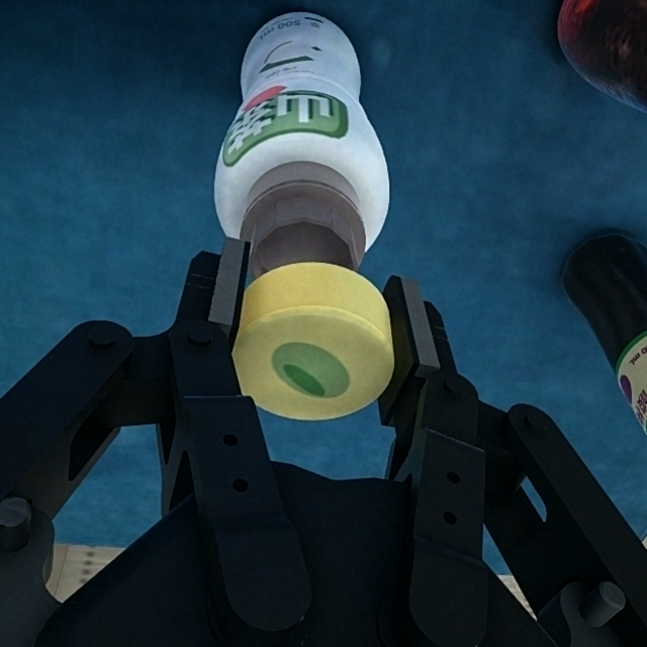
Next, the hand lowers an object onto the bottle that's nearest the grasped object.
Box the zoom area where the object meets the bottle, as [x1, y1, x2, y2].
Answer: [110, 100, 460, 450]
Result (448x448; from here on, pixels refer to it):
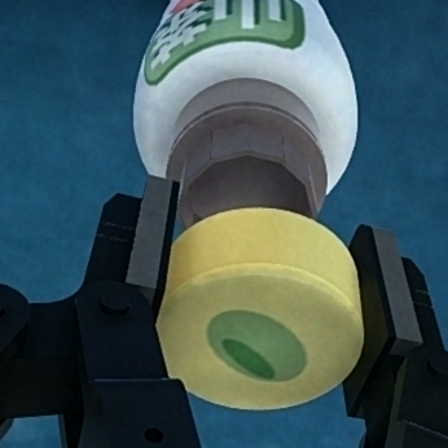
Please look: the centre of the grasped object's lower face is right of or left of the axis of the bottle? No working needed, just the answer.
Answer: right
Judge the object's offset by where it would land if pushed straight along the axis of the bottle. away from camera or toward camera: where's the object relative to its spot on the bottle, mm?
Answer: toward camera, 6.1 mm
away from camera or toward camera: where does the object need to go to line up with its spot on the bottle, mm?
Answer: away from camera, 6.1 mm
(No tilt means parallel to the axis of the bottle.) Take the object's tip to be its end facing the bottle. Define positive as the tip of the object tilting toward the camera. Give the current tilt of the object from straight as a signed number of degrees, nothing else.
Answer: 8
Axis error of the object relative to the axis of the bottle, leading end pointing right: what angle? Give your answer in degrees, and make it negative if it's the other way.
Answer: 2
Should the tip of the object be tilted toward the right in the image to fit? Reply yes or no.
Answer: no
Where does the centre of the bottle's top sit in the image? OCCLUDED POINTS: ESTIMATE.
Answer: (246, 213)
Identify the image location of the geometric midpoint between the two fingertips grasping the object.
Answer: (260, 252)
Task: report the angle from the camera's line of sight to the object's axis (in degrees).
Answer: 44 degrees
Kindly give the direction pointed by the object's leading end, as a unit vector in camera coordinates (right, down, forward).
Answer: [0.00, -0.69, 0.72]
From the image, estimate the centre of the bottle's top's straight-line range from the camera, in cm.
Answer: 20.5 cm
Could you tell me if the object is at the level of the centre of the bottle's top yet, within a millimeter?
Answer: no
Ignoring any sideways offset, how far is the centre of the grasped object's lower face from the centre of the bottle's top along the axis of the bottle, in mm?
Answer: 36.7 mm
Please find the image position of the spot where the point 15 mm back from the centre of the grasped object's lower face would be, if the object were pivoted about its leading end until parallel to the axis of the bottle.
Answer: (260, 328)
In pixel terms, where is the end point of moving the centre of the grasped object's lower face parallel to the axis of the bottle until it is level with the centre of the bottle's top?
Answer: (255, 191)
